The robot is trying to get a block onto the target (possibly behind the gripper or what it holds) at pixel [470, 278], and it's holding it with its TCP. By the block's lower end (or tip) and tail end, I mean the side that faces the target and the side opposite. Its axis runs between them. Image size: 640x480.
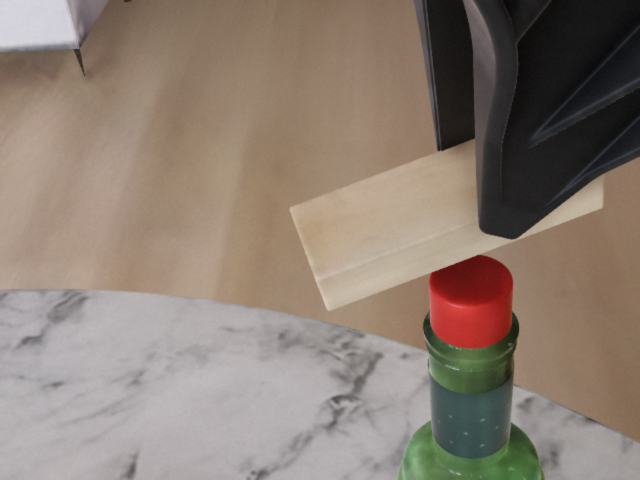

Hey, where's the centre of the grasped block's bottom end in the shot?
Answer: (448, 224)
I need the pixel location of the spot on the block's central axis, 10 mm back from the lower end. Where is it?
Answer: (444, 201)
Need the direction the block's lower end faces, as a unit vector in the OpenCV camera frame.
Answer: [0.21, 0.58, 0.79]
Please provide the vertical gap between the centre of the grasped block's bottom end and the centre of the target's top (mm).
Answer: 20
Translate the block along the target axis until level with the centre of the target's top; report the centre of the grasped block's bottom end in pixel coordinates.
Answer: (449, 281)
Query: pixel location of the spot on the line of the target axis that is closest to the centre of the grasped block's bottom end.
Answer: (470, 221)
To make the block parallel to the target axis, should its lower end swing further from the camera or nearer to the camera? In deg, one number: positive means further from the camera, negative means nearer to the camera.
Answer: -16
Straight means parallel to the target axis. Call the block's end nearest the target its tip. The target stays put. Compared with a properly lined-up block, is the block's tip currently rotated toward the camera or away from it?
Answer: The tip is rotated 16° away from the camera.
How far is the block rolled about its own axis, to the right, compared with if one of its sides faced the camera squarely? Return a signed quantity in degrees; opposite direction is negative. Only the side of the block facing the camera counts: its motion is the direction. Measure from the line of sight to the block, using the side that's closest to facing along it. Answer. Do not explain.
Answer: 13
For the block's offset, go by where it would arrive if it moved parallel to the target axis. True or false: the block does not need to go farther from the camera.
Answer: False
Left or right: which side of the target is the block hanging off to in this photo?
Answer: left
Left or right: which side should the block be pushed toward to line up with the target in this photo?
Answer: right
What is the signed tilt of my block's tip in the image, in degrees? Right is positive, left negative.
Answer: 5°
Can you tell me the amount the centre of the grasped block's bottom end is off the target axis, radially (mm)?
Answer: 6
